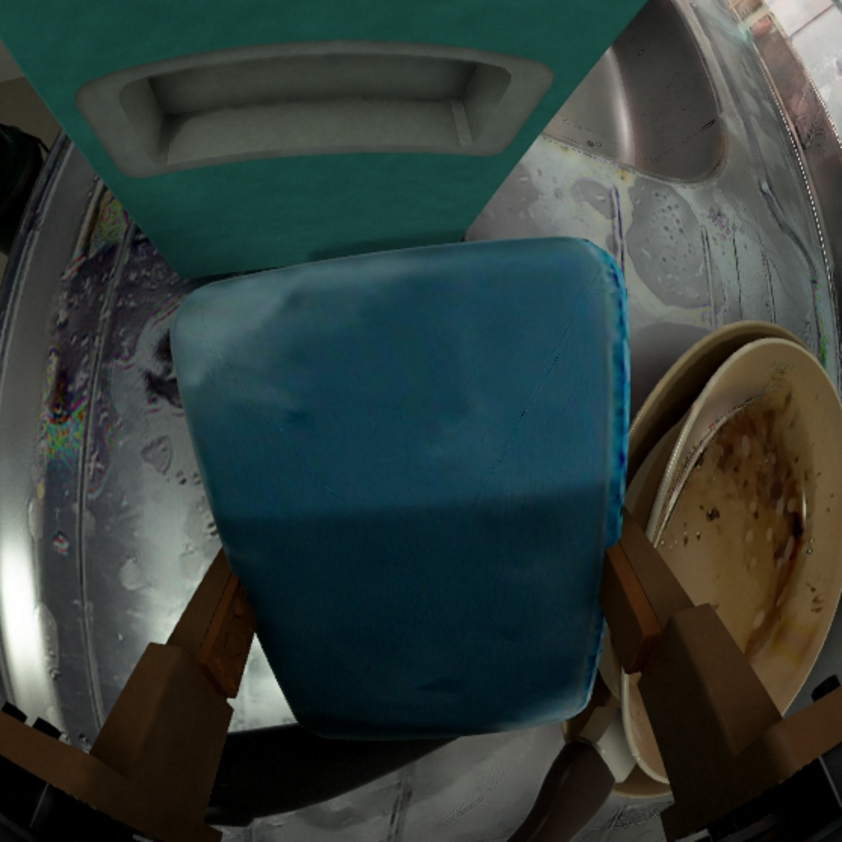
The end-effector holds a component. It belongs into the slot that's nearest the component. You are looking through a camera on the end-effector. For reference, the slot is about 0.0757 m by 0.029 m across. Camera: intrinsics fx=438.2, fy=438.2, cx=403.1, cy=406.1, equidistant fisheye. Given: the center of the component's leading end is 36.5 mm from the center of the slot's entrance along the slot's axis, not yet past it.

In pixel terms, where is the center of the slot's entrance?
x=316, y=105
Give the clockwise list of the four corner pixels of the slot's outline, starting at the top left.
x=110, y=85, x=519, y=68, x=473, y=147, x=154, y=167
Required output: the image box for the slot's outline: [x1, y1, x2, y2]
[110, 68, 519, 167]
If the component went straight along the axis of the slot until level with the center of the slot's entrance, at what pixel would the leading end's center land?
x=367, y=95
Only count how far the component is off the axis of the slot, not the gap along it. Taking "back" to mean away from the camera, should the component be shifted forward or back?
back
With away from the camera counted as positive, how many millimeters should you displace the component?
1 mm
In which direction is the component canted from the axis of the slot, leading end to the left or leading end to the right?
left
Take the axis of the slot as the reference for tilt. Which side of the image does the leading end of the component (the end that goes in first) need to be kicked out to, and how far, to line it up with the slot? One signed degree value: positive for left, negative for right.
-2°
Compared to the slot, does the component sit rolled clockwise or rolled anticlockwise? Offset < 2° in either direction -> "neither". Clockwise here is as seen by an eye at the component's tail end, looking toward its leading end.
anticlockwise
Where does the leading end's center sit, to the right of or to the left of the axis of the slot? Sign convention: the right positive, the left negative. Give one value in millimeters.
10
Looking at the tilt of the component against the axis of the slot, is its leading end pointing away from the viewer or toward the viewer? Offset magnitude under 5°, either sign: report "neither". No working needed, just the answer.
toward
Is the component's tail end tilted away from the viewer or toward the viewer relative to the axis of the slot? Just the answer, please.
away
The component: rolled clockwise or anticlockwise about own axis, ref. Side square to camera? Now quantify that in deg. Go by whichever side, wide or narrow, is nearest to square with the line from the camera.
4° anticlockwise
